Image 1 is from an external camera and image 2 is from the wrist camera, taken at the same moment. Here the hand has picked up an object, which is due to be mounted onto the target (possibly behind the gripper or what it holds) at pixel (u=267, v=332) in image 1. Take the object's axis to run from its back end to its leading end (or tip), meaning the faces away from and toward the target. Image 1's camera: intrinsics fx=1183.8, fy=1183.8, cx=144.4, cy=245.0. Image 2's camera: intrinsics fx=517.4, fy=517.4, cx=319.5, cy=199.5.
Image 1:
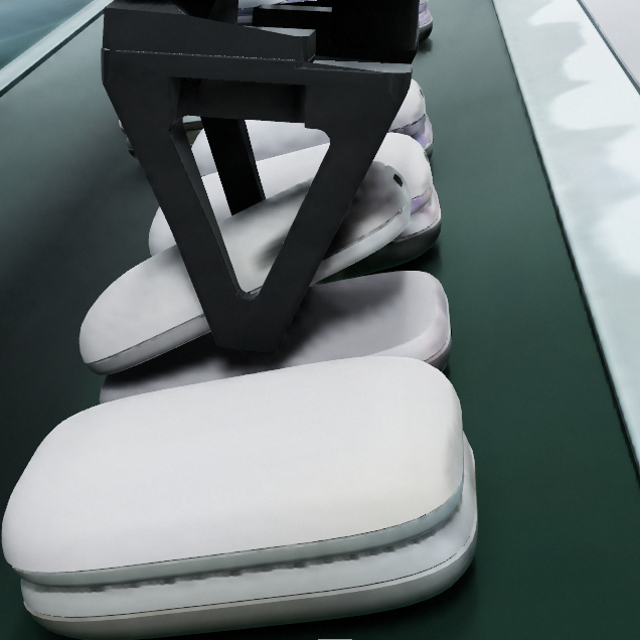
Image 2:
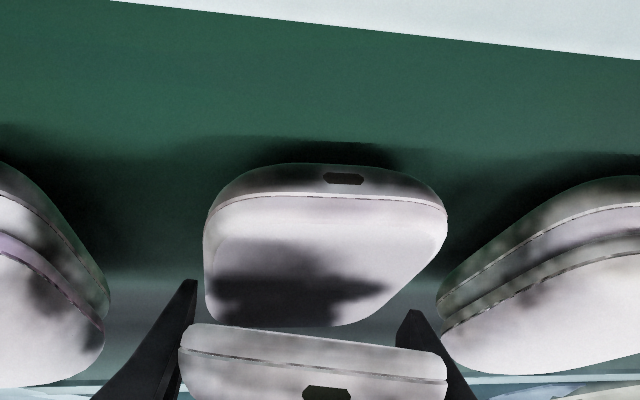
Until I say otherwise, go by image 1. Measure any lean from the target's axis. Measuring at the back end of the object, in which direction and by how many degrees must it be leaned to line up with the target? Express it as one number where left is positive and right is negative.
-11°

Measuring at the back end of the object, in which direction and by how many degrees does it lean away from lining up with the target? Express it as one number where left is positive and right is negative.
+11°

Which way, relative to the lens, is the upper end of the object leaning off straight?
Away from the lens

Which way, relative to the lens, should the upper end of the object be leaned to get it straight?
Toward the lens

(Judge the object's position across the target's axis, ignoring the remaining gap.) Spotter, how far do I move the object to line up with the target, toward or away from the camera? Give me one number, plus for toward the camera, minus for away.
+3 mm

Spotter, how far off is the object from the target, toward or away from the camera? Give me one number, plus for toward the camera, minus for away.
-3 mm

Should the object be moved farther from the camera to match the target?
No
